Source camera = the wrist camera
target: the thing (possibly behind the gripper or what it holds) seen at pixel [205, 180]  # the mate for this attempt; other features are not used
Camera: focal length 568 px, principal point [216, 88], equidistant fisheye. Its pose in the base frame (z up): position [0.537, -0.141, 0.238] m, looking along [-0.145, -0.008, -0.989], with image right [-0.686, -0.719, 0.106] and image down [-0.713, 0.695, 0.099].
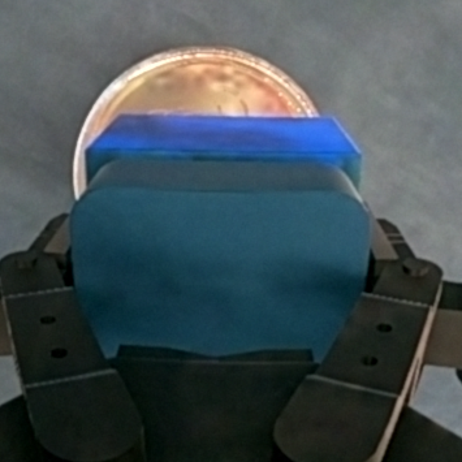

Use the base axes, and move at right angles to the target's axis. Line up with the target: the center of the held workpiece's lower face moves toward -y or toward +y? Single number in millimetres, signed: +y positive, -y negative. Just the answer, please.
-2.8
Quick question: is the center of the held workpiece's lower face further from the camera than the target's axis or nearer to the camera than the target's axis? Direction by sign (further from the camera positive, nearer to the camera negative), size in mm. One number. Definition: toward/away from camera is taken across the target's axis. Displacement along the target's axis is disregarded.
9.7
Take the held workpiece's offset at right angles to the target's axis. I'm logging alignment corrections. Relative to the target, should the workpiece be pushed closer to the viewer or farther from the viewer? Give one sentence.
It should be pushed closer to the viewer.
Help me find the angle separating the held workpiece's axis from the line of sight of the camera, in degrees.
23°
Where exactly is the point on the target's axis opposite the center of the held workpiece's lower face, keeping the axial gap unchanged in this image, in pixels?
[209, 190]
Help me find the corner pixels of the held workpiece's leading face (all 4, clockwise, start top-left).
[116, 113], [335, 117], [321, 308], [125, 303]
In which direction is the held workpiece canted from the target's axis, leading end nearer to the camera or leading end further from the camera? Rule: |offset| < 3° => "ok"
ok
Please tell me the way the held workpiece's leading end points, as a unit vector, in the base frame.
[-0.05, -0.15, -0.99]
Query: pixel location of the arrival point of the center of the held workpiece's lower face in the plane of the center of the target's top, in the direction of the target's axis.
[219, 206]
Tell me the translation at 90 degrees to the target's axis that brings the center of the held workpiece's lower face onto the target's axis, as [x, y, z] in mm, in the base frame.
[9.3, -2.8, 0.0]
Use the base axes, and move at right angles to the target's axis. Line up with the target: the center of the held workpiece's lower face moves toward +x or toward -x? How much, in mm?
+x, 9.3 mm
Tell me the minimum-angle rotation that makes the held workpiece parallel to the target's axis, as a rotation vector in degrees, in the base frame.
[8, -3, 0]
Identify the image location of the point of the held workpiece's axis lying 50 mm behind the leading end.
[219, 306]
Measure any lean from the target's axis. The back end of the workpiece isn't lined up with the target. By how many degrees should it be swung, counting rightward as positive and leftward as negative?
+9°
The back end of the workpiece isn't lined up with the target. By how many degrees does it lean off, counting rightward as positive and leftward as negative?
-9°
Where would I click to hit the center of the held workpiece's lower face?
[224, 218]
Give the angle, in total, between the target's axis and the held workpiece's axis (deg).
9°
